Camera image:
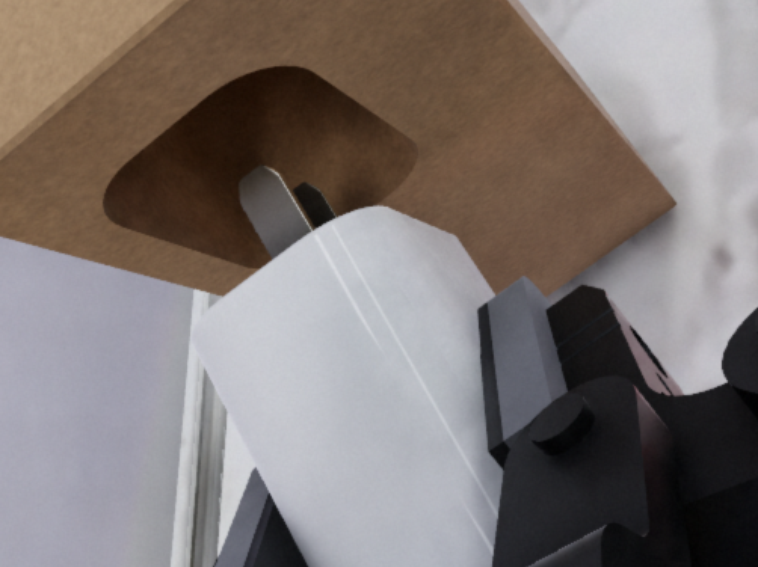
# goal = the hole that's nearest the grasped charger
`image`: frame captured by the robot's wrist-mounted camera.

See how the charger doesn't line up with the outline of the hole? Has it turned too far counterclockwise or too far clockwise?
clockwise
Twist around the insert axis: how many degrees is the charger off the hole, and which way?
2.1°, clockwise
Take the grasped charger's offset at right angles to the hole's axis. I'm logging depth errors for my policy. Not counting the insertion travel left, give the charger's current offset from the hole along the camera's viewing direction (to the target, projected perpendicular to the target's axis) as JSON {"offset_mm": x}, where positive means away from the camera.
{"offset_mm": -2.1}
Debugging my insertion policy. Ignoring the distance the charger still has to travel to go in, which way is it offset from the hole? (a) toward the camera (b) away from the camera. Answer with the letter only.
a
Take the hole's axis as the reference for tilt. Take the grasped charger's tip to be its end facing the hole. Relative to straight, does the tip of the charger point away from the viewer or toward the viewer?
toward
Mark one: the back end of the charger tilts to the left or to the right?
right
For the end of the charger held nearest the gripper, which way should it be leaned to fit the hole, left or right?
left
